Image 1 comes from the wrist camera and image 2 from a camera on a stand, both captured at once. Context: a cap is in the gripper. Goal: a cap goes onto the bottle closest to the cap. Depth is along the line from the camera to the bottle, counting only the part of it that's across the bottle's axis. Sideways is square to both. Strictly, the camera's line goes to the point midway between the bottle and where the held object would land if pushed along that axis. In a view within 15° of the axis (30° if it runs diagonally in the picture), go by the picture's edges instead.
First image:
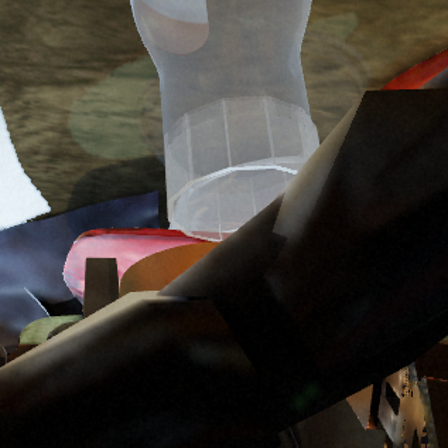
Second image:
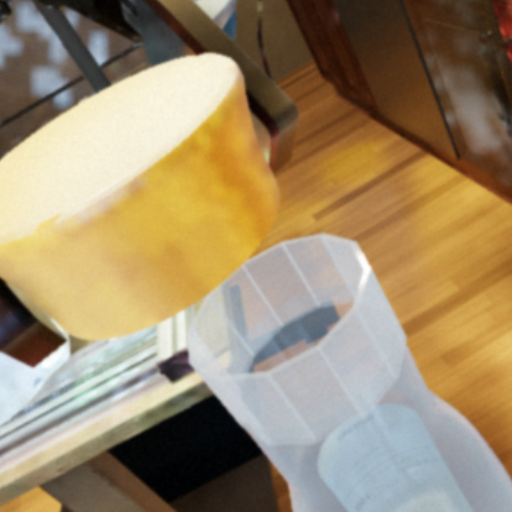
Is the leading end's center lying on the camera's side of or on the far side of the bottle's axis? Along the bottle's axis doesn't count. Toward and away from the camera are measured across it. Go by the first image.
Camera's side
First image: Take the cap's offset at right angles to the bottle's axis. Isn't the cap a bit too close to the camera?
Yes
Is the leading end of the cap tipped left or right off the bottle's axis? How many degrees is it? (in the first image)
Right, 0.2 deg
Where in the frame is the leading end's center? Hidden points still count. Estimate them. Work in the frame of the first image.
x=214, y=282
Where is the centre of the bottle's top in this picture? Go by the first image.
x=246, y=207
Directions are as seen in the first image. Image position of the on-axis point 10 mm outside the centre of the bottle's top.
x=250, y=242
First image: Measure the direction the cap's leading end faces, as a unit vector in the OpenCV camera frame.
[0.01, -0.87, 0.50]
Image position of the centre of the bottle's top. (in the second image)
x=274, y=299
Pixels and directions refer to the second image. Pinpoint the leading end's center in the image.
x=169, y=246
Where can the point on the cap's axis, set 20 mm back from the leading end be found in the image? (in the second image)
x=102, y=156
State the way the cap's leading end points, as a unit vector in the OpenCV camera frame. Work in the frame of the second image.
[0.41, 0.73, 0.55]
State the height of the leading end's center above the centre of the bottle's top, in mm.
22.1 mm
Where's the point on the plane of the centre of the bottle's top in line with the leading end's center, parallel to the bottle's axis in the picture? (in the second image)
x=229, y=329
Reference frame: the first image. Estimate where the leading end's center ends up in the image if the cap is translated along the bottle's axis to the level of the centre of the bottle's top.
x=207, y=201
